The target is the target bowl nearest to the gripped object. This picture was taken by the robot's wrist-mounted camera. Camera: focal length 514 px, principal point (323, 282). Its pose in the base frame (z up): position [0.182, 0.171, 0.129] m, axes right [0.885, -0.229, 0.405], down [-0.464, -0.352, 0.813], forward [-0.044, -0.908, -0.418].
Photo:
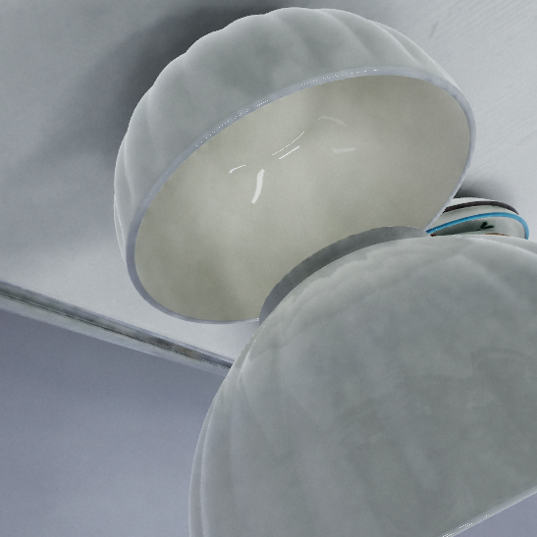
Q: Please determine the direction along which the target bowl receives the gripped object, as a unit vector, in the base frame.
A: [0.00, 0.00, -1.00]
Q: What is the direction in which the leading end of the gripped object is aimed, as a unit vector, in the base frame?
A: [-0.01, -0.06, -1.00]
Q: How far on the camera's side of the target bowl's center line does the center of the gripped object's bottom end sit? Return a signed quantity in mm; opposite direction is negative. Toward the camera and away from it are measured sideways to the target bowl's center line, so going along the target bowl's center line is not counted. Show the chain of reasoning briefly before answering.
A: Leading end at (349, 290), target bowl at (314, 225)
Gap along the axis ≈ 31.1 mm
Pushed straight in, it lands at (306, 208)
Its miss has a component of 18.8 px towards the camera
Scale that way ≈ 1.66 px/mm
Offset = 18.8 / 1.66 = 11.3 mm
Final answer: 11.3
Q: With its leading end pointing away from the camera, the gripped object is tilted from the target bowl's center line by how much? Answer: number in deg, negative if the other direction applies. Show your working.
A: If it were straight, the gripped object would be seen about 67° from end-on
It's seen about 64° from end-on
Its tail end leans 67 - 64 = 3° towards the camera, so its leading end points away from the camera
Final answer: 3
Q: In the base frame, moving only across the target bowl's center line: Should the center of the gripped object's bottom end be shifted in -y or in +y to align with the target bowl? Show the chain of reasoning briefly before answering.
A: Move right ≈ -0.1 mm, along [1.00, -0.01, 0.00]
Move away from the camera ≈ 11.3 mm, along [-0.01, -1.00, 0.00]
y: -0.1 × -0.01 + 11.3 × -1.0 = -11.3 mm
Final answer: -y
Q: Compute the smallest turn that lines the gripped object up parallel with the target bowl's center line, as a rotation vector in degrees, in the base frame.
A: [4, 0, 0]
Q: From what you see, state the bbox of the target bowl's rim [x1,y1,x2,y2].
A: [137, 76, 471, 319]
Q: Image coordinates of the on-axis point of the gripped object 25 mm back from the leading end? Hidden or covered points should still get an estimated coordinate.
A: (389, 366)
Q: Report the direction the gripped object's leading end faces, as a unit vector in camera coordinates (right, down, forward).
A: [-0.39, -0.79, 0.48]
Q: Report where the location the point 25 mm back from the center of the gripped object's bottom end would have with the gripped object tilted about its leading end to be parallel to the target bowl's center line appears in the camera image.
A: (389, 368)
